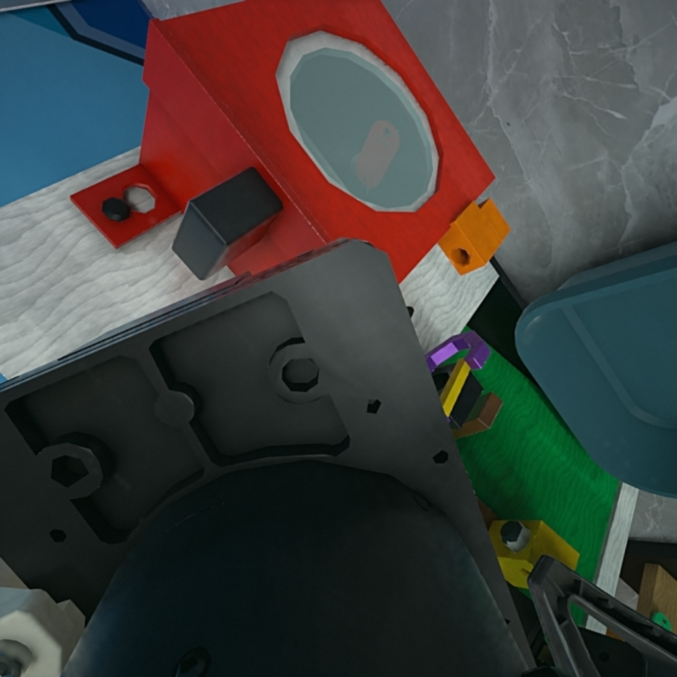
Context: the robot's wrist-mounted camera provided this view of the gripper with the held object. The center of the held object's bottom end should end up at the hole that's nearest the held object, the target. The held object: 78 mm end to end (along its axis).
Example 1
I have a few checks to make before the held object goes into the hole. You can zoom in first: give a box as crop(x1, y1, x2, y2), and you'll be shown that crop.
crop(380, 240, 480, 340)
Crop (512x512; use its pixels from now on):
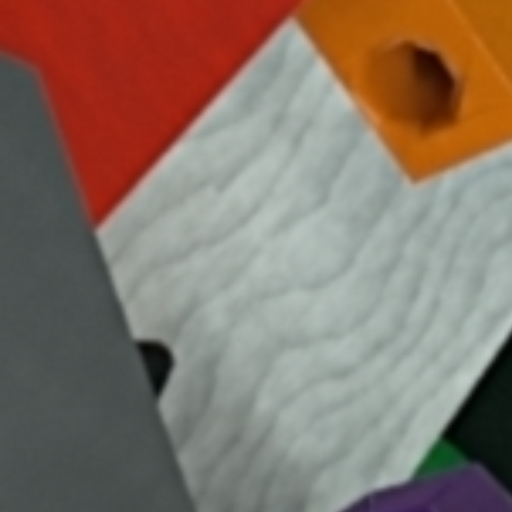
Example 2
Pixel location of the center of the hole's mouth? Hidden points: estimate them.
(407, 88)
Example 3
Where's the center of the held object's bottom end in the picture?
(163, 354)
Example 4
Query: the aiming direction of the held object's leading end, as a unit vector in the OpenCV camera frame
[0.77, -0.48, 0.42]
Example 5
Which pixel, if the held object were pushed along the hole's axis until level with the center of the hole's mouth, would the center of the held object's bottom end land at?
(385, 88)
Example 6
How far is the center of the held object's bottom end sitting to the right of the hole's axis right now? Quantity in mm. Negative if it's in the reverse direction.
-1.7
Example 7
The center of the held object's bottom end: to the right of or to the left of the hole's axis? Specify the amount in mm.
1.7 mm left
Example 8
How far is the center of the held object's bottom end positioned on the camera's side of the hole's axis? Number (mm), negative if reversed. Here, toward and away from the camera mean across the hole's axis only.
-1.6
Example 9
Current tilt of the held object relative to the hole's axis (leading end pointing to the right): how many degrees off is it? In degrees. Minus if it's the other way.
14
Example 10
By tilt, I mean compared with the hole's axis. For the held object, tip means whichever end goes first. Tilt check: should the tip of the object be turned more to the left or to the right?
left
